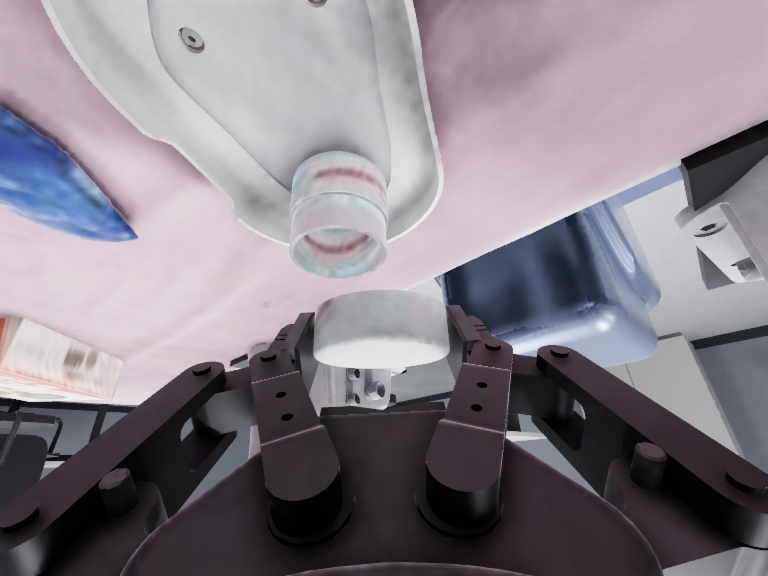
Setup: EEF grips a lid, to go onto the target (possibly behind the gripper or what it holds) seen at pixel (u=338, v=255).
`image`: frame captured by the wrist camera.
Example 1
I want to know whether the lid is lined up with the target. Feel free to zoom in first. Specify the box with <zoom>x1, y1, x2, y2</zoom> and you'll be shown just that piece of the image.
<zoom>250, 150, 550, 450</zoom>
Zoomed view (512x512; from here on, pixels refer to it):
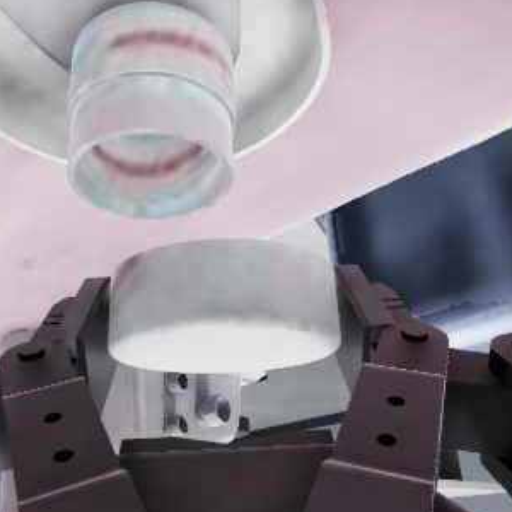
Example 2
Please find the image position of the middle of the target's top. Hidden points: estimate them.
[151, 180]
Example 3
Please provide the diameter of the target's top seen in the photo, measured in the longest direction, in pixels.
165
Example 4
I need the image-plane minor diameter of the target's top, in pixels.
90
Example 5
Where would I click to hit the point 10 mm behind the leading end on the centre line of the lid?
[224, 317]
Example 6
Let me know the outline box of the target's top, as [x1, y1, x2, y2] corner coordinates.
[68, 129, 233, 219]
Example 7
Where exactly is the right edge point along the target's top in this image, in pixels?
[234, 180]
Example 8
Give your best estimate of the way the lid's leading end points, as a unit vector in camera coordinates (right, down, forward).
[-0.03, -0.92, 0.38]
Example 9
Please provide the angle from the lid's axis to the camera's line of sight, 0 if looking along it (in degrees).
72
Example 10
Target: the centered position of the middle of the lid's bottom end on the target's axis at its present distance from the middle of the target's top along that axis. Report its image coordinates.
[149, 282]
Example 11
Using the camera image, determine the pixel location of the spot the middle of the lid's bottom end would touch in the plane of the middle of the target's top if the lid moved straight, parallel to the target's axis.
[218, 177]
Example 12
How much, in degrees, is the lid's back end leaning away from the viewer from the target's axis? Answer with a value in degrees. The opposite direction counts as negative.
5
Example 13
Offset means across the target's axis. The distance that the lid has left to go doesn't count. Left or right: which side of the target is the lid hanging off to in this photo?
right
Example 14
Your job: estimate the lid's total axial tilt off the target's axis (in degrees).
5
